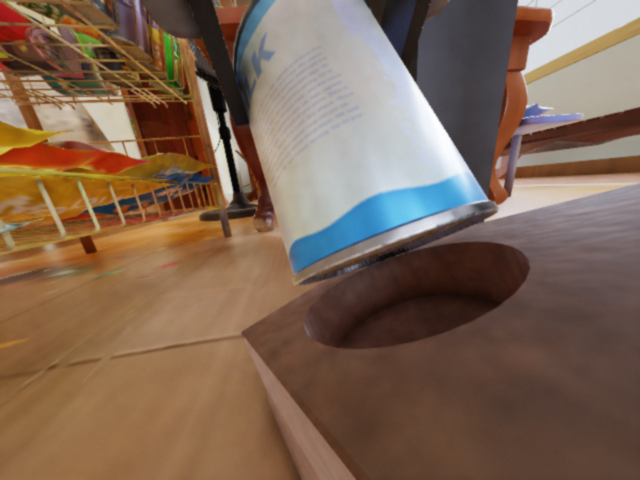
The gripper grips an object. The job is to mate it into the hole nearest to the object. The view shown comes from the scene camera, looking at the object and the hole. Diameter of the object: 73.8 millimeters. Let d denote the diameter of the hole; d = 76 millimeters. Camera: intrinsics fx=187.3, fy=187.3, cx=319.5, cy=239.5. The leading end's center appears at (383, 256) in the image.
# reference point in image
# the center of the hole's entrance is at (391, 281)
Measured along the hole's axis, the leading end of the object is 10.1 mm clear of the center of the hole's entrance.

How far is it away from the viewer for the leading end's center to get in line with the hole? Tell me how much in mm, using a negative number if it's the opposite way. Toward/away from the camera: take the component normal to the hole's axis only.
-1.0

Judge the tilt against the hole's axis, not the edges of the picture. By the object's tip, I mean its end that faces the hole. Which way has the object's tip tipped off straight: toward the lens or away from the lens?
Toward the lens, by 15°.

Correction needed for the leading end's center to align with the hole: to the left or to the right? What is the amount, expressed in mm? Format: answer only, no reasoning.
left, 0.9 mm

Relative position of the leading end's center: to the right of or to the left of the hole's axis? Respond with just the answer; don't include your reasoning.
right
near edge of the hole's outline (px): (417, 340)
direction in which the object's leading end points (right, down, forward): [0.32, 0.92, -0.25]
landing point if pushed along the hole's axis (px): (393, 279)
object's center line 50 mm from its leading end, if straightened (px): (332, 143)
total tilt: 15°
